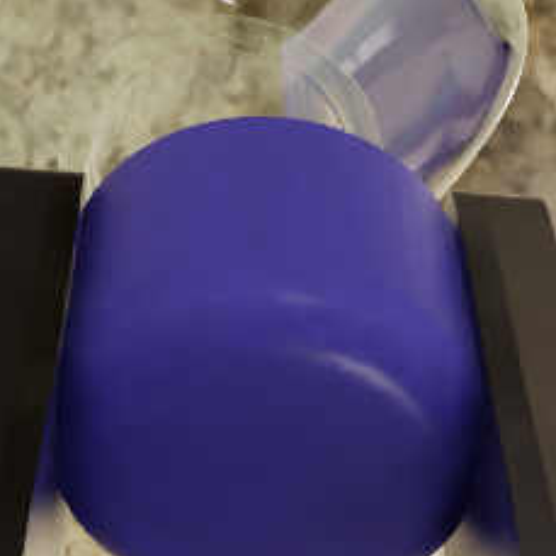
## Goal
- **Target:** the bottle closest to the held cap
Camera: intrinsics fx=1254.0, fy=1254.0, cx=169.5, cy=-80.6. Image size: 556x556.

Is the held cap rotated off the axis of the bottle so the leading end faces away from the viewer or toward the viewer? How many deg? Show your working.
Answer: If it were straight, the held cap would be seen about 29° from end-on
It's seen about 41° from end-on
Its back end leans 41 - 29 = 12° away from the viewer, so its leading end points toward the viewer
Answer: toward, 12 deg
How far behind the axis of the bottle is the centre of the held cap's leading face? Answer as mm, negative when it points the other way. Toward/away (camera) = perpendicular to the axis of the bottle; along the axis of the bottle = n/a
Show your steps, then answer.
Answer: Leading end at (262, 276), bottle at (215, 239)
Gap along the axis ≈ 7.3 mm
Pushed straight on, it lands at (262, 234)
Its miss has a component of 7.9 px toward the viewer
Scale that way ≈ 10.68 px/mm
Offset = 7.9 / 10.68 = 0.7 mm
Answer: -0.7
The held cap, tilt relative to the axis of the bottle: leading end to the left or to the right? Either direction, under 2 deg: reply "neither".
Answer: neither
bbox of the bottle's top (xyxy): [69, 100, 364, 372]
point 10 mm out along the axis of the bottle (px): (210, 299)
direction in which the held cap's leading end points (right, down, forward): [0.06, -0.42, 0.90]
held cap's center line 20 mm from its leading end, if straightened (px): (263, 430)
